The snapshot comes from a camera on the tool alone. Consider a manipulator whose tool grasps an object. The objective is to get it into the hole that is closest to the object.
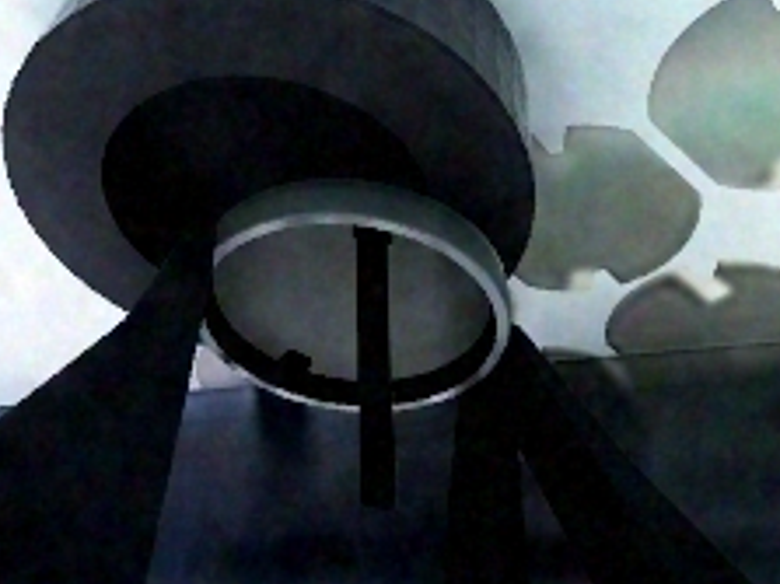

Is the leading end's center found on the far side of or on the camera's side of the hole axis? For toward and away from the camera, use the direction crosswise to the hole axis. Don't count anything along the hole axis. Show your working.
Leading end at (353, 277), hole at (265, 208)
Gap along the axis ≈ 2.7 mm
Pushed straight in, it lands at (355, 264)
Its miss has a component of 39.5 px away from the camera
Scale that way ≈ 4.32 px/mm
Offset = 39.5 / 4.32 = 9.1 mm
Answer: Far side
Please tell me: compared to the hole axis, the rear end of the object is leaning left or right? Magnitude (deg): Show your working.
Leading end at (353, 277)
30 mm back along its center line: (330, 457)
If it were straight, that would be at (330, 456)
The difference has a component of 0.3 px right
At about 7.65 px/mm, that's 0.3 / 7.65 = 0.0 mm
Its rear end leans asin(0.0 / 30) = 0° that way
Answer: 0 deg
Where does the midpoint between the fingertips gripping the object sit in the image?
(347, 301)
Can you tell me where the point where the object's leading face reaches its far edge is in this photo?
(333, 359)
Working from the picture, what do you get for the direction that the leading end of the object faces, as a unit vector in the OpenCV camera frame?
[0.10, -0.66, 0.74]
